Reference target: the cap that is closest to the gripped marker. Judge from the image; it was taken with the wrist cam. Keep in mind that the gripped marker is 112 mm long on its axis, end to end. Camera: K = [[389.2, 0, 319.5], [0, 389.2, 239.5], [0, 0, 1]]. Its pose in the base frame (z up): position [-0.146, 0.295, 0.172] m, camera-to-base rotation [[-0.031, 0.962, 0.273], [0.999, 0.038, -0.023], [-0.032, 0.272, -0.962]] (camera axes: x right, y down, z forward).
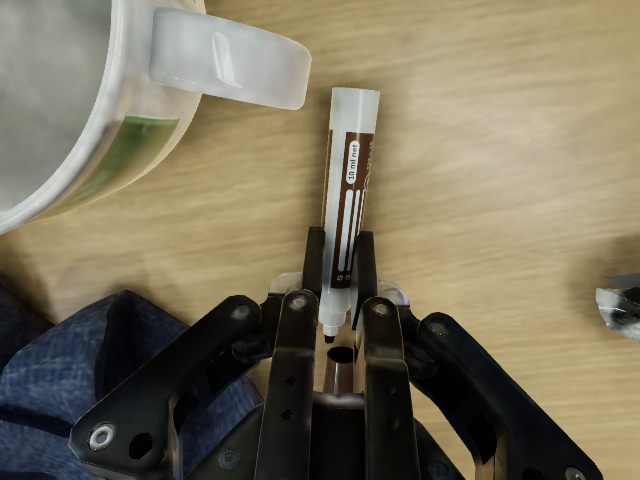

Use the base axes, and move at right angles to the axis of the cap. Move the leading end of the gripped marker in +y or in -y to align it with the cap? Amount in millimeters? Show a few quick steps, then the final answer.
Move right ≈ 6.5 mm, along [0.00, 1.00, 0.03]
Move away from the camera ≈ -0.3 mm, along [0.00, 0.03, -1.00]
y: 6.5 × 1.0 + -0.3 × 0.03 = 6.5 mm
=> +y, 6.5 mm

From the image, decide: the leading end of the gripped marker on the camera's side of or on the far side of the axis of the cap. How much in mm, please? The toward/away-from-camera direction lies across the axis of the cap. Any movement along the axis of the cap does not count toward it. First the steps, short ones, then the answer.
Leading end at (329, 344), cap at (342, 354)
Gap along the axis ≈ 4.8 mm
Pushed straight in, it lands at (329, 353)
Its miss has a component of 0.3 px away from the camera
Scale that way ≈ 1.16 px/mm
Offset = 0.3 / 1.16 = 0.3 mm
=> Far side, 0.3 mm

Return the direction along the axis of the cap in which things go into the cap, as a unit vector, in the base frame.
[1.00, 0.00, 0.00]

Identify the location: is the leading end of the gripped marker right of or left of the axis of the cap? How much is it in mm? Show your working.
Leading end at (329, 344), cap at (342, 354)
Gap along the axis ≈ 4.8 mm
Pushed straight in, it lands at (329, 353)
Its miss has a component of 13.7 px left
Scale that way ≈ 2.11 px/mm
Offset = 13.7 / 2.11 = 6.5 mm
=> Left, 6.5 mm

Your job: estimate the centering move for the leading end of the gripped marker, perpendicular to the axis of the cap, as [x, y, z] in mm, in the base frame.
[0.0, 6.5, 0.5]

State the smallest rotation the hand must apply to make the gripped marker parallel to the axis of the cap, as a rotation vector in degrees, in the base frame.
[0, -2, 3]

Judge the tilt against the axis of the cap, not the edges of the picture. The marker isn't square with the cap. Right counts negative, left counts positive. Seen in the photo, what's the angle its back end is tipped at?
-3°

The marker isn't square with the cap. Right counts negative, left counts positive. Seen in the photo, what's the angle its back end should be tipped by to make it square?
3°

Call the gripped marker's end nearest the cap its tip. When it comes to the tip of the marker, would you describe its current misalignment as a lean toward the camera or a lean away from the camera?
Away

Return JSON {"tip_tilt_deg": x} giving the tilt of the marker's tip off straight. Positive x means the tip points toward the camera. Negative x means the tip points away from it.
{"tip_tilt_deg": -2}
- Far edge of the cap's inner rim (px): (342, 346)
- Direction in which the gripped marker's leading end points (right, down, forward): [-0.09, 0.95, 0.31]
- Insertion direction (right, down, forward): [-0.03, 0.96, 0.27]
